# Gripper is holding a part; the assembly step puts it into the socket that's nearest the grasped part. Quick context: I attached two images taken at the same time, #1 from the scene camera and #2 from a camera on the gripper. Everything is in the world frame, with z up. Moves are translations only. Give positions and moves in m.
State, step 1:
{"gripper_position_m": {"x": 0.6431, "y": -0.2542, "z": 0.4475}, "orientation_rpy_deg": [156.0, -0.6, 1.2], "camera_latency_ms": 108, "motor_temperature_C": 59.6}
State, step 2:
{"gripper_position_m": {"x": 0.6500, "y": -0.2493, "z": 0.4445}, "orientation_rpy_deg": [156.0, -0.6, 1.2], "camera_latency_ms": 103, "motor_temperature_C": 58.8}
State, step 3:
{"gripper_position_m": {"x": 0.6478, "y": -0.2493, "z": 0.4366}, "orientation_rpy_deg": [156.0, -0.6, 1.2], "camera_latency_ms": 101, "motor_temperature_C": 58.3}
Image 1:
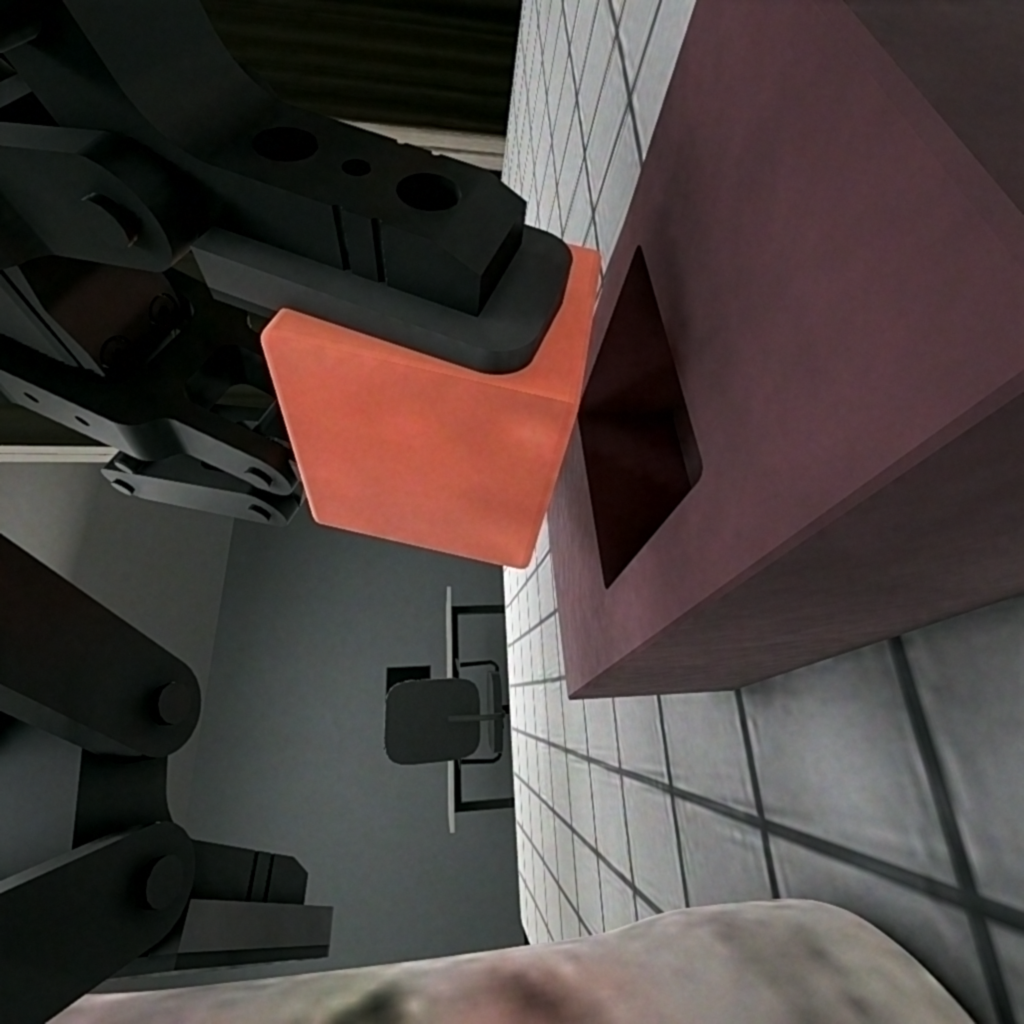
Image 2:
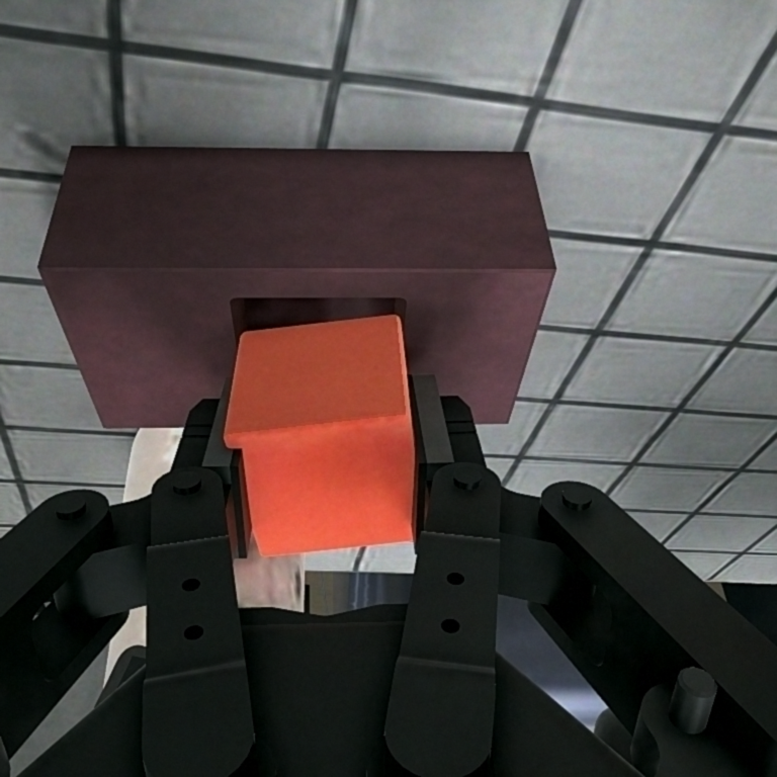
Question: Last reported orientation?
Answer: [156.0, -0.6, 1.2]
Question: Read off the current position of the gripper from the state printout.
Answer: {"x": 0.6478, "y": -0.2493, "z": 0.4366}
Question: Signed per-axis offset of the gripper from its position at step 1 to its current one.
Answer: {"x": 0.0047, "y": 0.0049, "z": -0.0109}
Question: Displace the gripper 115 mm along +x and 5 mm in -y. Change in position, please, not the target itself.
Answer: {"x": 0.1150, "y": -0.0050, "z": 0.0000}
